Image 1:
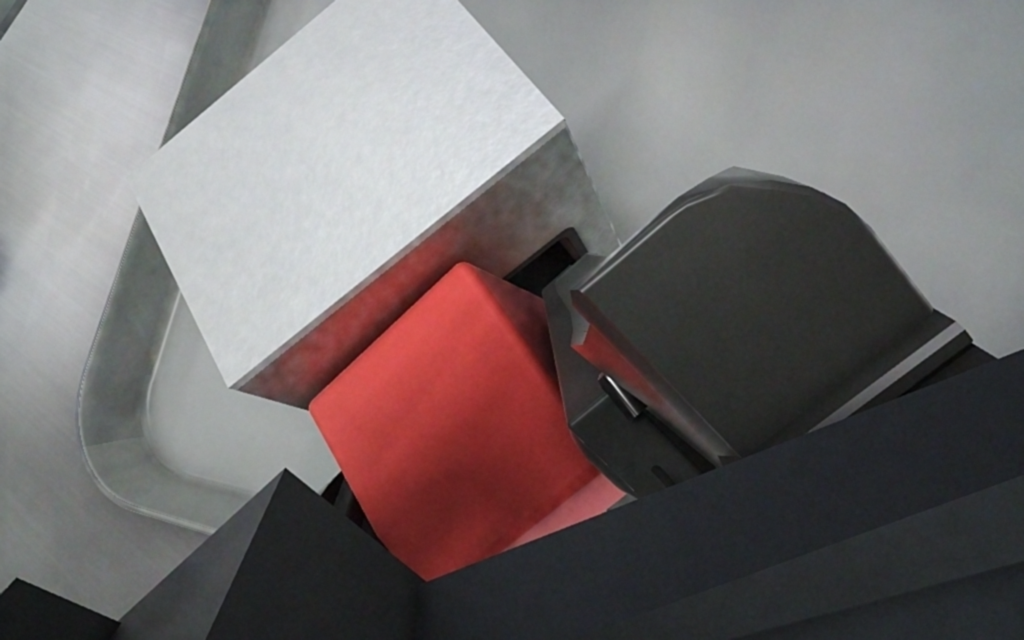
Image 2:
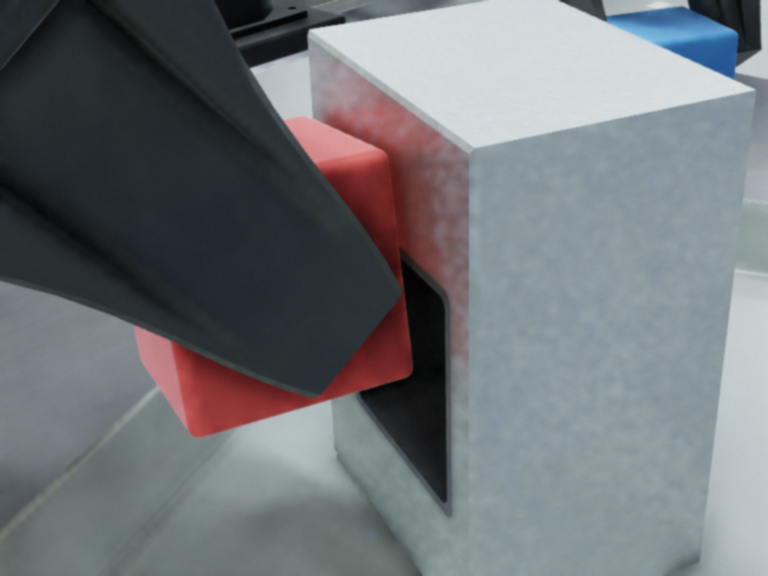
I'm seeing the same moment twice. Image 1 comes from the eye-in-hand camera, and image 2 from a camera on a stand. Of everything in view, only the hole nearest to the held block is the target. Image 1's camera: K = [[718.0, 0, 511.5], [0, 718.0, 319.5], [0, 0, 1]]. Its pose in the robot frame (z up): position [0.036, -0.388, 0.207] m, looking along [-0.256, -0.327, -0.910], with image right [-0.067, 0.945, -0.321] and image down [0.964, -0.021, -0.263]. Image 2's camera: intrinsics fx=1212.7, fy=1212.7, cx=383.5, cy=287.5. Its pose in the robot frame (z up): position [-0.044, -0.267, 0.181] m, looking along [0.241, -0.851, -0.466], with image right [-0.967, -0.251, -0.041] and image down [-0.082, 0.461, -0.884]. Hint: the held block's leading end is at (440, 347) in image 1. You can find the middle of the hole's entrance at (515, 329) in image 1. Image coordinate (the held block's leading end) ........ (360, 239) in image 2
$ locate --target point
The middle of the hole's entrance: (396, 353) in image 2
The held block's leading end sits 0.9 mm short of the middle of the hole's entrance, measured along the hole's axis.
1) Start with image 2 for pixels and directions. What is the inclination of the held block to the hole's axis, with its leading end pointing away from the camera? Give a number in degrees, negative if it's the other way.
0
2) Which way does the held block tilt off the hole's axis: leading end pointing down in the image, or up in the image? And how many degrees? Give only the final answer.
Up, 1 deg
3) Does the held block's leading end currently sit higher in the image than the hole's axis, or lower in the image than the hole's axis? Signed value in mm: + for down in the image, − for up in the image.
-19.9
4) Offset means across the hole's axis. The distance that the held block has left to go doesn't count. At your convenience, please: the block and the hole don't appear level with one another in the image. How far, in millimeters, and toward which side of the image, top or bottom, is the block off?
Toward the top, 19.9 mm
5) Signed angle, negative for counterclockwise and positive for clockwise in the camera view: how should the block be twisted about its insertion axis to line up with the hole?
9°
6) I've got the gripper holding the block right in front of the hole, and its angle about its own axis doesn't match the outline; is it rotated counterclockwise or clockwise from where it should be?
It's rotated 9° counterclockwise from where it should be.
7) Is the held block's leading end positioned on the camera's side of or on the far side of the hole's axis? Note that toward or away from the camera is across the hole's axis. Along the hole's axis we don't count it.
Far side
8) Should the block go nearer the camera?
Yes
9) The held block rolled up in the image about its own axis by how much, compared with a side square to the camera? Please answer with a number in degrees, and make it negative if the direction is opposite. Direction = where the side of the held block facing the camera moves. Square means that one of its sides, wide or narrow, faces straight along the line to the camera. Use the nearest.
-19
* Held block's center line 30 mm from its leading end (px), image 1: (534, 489)
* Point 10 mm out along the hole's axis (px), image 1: (544, 368)
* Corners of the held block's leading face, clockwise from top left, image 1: (300, 405), (460, 255), (553, 300), (425, 414)
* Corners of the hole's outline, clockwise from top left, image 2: (348, 207), (444, 300), (447, 507), (358, 395)
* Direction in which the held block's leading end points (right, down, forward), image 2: [0.91, -0.24, 0.33]
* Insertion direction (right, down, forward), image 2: [0.91, -0.22, 0.34]
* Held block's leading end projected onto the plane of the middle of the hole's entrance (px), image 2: (365, 238)
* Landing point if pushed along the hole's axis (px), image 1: (437, 344)
